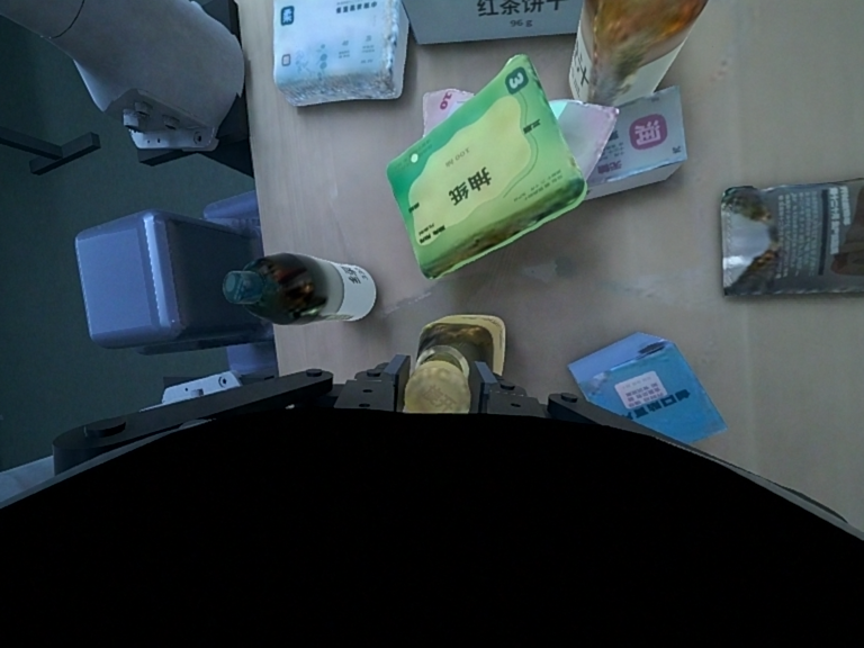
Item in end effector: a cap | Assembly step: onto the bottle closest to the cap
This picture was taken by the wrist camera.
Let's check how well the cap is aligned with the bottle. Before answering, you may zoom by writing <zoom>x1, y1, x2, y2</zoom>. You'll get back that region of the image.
<zoom>360, 290, 510, 440</zoom>
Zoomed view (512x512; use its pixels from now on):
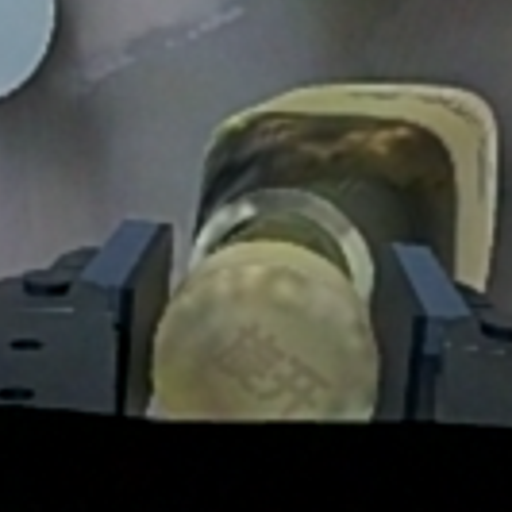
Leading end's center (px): (265, 338)
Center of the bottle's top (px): (260, 299)
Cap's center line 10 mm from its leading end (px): (262, 364)
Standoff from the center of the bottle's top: 31.8 mm
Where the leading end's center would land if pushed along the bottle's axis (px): (316, 287)
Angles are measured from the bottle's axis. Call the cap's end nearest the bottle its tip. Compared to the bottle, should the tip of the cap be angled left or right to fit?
Right.
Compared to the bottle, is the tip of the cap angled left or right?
Left.
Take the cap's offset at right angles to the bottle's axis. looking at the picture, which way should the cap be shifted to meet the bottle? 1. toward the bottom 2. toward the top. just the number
1
